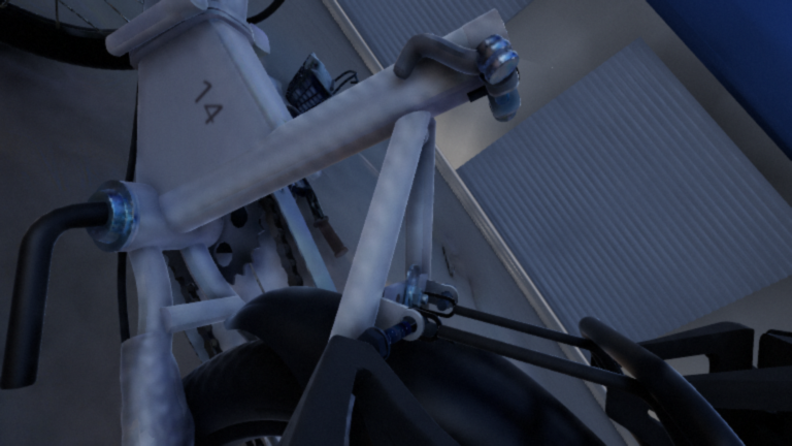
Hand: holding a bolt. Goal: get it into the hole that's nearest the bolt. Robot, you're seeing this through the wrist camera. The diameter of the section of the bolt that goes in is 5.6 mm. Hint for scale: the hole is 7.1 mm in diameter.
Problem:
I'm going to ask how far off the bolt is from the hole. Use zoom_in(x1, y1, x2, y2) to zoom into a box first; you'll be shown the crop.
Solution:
zoom_in(330, 280, 440, 390)
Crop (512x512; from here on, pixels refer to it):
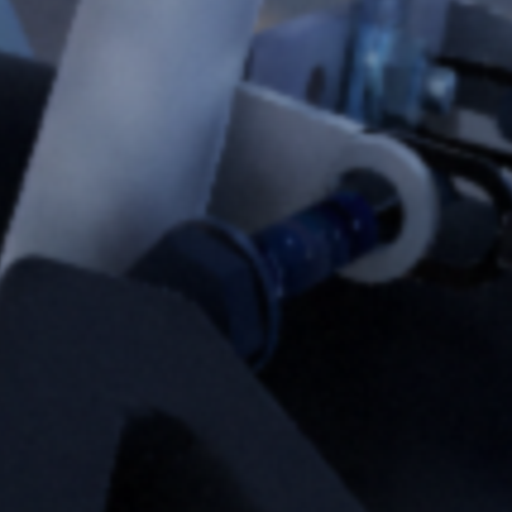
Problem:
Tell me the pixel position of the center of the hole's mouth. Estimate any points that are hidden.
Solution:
x=363, y=211
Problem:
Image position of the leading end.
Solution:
x=349, y=223
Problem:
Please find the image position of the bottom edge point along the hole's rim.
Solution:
x=363, y=254
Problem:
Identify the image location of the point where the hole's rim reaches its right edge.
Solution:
x=404, y=215
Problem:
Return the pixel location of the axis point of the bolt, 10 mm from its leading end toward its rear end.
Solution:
x=275, y=263
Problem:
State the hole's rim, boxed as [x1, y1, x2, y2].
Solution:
[324, 168, 403, 254]
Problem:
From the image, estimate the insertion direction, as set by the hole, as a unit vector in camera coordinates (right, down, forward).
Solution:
[0.34, 0.04, 0.94]
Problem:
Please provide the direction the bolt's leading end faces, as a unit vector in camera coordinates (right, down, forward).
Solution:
[0.60, -0.07, 0.80]
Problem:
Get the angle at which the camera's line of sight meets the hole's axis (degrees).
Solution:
23 degrees
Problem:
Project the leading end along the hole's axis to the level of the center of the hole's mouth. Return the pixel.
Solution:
x=362, y=213
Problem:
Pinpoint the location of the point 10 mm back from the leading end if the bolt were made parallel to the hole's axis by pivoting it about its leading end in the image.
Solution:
x=308, y=255
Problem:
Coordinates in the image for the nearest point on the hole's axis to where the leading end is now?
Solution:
x=351, y=221
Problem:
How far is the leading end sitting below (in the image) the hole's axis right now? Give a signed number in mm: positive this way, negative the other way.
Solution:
0
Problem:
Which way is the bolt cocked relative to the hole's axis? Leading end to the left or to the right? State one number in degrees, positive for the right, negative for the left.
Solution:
17
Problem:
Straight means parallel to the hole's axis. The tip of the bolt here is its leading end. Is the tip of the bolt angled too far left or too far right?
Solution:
Too far right
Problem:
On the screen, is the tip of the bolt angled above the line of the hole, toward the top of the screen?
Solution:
Yes
